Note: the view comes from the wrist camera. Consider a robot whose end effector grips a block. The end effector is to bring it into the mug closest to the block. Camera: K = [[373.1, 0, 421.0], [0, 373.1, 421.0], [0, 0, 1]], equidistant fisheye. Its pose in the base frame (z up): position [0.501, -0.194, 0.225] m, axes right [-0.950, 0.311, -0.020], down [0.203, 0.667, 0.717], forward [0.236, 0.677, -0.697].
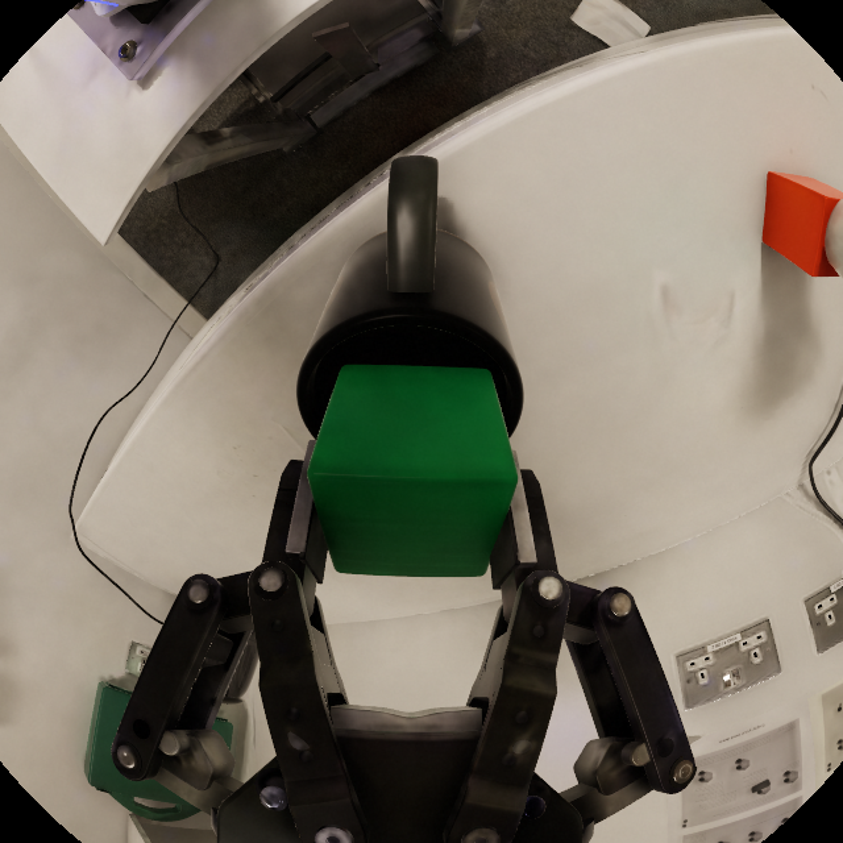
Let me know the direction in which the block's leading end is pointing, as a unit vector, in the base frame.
[0.05, 0.11, -0.99]
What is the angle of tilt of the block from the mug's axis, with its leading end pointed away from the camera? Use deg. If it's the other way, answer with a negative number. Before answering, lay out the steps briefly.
If it were straight, the block would be seen about 46° from end-on
It's seen about 39° from end-on
Its rear end leans 46 - 39 = 7° nearer to the camera, so its leading end points further from the camera
=> 7
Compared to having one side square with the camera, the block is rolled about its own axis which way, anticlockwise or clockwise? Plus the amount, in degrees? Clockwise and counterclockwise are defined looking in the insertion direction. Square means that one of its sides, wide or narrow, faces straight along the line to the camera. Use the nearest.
0°
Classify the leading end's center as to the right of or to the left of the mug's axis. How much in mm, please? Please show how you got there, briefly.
Leading end at (414, 422), mug at (408, 415)
Gap along the axis ≈ 3.6 mm
Pushed straight in, it lands at (414, 415)
Its miss has a component of 6.2 px to the right
Scale that way ≈ 2.68 px/mm
Offset = 6.2 / 2.68 = 2.3 mm
=> Right, 2.3 mm
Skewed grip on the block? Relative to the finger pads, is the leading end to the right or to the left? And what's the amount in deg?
0°
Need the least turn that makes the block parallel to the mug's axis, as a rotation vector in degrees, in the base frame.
[-6, 3, 0]
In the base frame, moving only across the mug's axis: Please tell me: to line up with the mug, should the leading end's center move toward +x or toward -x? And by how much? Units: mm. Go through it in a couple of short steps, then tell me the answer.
Move to the right ≈ -2.3 mm, along [-0.93, 0.36, 0.00]
Move further from the camera ≈ 0.4 mm, along [0.36, 0.93, 0.00]
x: -2.3 × -0.93 + 0.4 × 0.36 = 2.3 mm
=> +x, 2.3 mm
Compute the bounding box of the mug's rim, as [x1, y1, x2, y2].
[306, 326, 513, 476]
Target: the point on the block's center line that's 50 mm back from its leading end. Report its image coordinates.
(411, 538)
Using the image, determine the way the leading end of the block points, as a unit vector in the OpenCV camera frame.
[0.00, -0.63, 0.78]
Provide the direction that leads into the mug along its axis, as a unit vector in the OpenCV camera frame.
[0.02, -0.72, 0.70]
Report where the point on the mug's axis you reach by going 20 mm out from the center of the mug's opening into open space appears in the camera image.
(406, 457)
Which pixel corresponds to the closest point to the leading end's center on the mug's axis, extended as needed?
(408, 422)
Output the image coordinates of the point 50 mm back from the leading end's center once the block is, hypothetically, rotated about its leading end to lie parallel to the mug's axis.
(408, 548)
